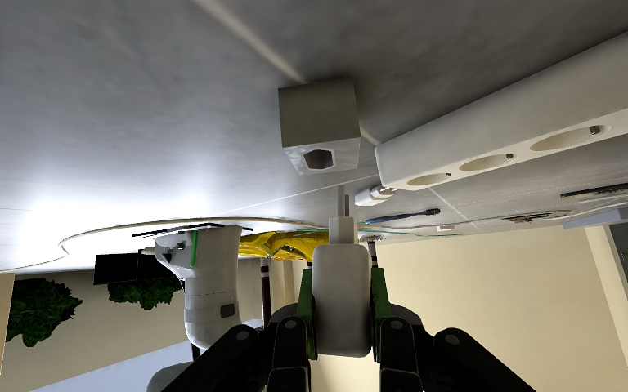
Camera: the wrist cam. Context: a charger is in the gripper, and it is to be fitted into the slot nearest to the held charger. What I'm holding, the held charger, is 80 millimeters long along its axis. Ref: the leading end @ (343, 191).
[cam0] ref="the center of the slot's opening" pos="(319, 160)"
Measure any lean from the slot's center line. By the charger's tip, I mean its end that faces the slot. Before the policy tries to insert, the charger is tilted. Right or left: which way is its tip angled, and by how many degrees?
Right, 6 degrees
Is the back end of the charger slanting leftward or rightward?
It slants leftward.
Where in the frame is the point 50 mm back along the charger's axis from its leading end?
(344, 282)
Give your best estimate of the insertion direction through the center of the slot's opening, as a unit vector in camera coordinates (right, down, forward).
[-0.09, -0.97, 0.22]
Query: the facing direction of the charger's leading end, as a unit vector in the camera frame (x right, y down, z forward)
[0.02, -0.96, 0.28]
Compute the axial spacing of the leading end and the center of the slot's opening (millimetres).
20.1 mm
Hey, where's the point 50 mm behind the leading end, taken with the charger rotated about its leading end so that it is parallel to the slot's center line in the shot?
(354, 282)
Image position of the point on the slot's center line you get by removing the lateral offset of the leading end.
(322, 193)
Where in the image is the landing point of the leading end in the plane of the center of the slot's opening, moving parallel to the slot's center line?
(339, 158)
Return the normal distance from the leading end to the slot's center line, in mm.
12.1 mm
